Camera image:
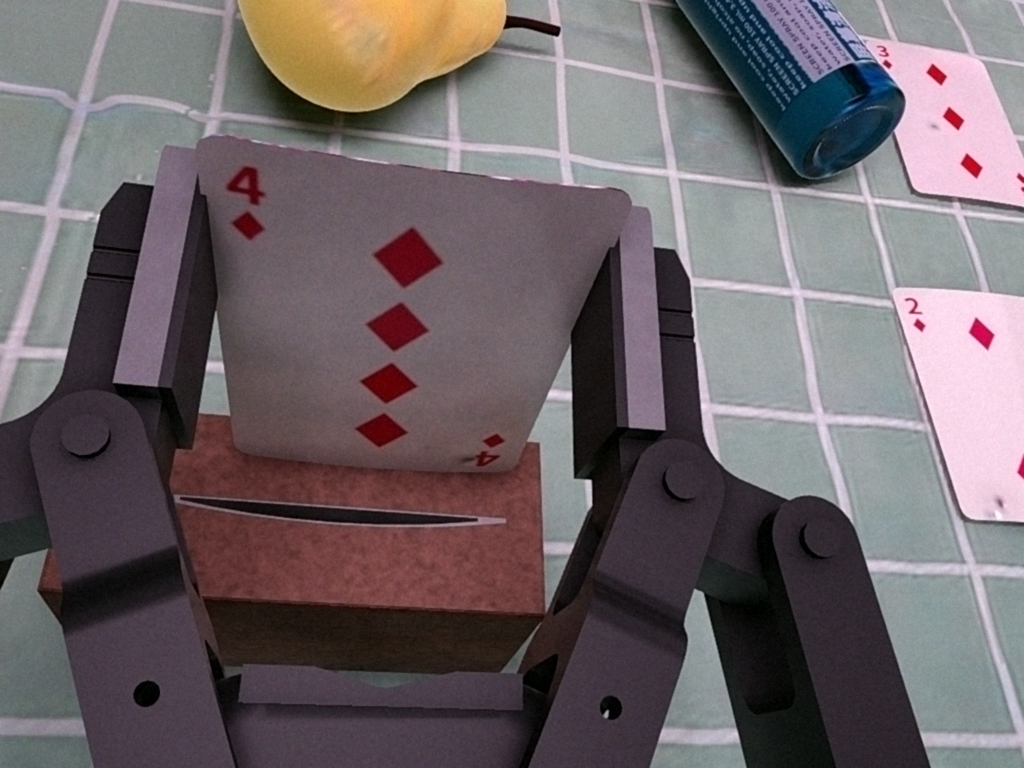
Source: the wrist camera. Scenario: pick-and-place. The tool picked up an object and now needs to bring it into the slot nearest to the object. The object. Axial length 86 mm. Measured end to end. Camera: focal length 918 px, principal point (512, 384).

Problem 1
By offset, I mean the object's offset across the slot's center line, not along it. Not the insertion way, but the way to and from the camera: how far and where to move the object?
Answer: 12.0 mm closer to the camera
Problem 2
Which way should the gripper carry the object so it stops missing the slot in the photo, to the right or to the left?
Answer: It should carry it to the left.
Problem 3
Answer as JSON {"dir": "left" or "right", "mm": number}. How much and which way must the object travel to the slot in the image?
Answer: {"dir": "left", "mm": 7.2}
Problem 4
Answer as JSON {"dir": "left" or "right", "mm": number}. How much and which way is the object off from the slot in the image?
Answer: {"dir": "right", "mm": 7.2}
